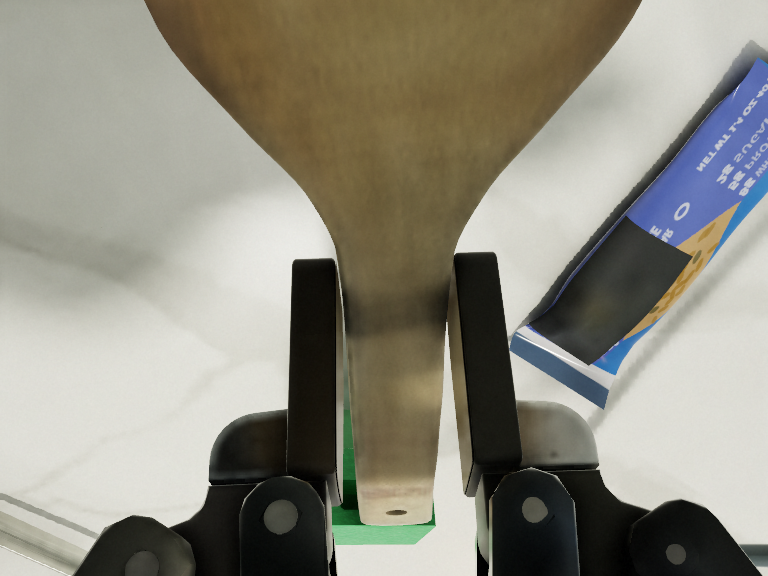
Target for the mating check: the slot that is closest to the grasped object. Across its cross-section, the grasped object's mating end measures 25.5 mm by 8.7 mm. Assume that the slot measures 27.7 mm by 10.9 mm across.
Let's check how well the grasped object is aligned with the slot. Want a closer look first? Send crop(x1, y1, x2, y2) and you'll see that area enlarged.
crop(260, 256, 580, 576)
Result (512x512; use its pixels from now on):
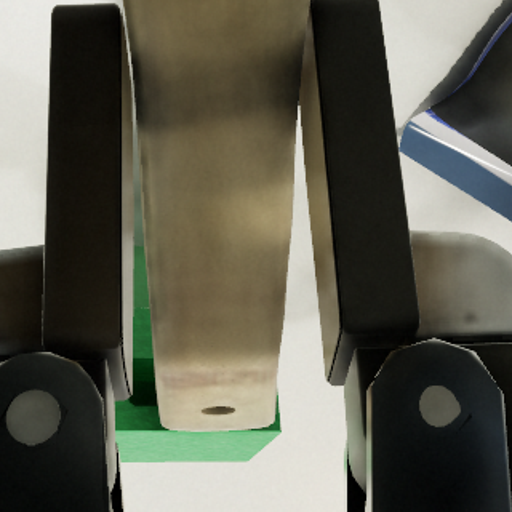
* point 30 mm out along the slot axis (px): (221, 340)
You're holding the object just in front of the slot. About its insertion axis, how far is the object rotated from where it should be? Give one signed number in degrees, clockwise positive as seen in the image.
+2°
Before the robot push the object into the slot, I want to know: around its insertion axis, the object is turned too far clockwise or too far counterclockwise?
Too far clockwise
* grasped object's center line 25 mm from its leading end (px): (218, 382)
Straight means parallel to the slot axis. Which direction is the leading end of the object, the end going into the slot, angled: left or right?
right
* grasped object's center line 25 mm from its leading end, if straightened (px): (250, 380)
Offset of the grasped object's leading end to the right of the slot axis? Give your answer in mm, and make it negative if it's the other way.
+7.3
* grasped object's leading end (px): (219, 413)
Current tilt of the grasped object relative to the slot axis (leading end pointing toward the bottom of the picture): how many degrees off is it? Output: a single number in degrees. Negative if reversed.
-1
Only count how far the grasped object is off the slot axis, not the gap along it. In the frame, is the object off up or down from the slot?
down
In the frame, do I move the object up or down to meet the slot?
up
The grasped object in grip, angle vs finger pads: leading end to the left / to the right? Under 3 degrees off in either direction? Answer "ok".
ok
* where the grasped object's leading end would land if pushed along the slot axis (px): (217, 414)
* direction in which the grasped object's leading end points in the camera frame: [0.02, 0.51, 0.86]
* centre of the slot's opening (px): (186, 382)
